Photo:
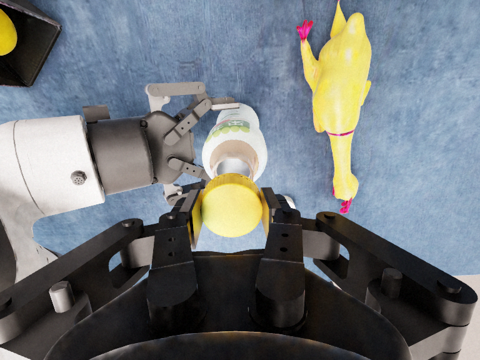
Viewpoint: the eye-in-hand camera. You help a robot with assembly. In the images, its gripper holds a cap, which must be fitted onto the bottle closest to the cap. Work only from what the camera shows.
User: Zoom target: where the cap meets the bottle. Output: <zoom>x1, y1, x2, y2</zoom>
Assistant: <zoom>170, 140, 290, 260</zoom>
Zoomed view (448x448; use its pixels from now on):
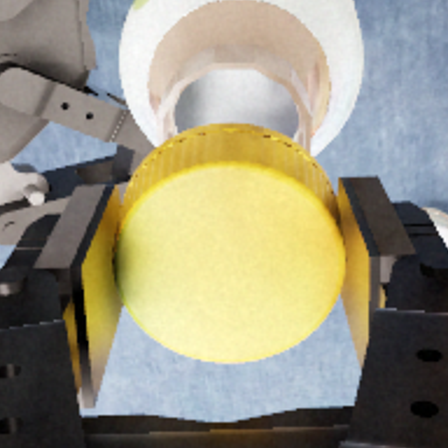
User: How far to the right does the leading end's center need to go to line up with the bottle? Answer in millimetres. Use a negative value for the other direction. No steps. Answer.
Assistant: 0.1
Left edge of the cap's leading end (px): (121, 217)
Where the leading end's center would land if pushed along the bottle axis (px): (233, 150)
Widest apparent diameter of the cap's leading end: 216 px
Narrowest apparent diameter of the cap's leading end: 190 px
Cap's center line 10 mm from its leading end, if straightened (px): (229, 249)
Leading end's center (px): (230, 221)
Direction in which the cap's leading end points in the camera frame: [-0.02, -0.40, 0.91]
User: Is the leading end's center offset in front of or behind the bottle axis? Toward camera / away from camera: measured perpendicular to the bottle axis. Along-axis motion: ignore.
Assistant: Behind
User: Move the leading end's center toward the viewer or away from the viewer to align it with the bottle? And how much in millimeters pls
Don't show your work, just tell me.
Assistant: 3.1 mm toward
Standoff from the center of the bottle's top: 31.7 mm
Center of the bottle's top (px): (234, 136)
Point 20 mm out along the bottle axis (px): (232, 178)
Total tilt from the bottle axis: 0.7°
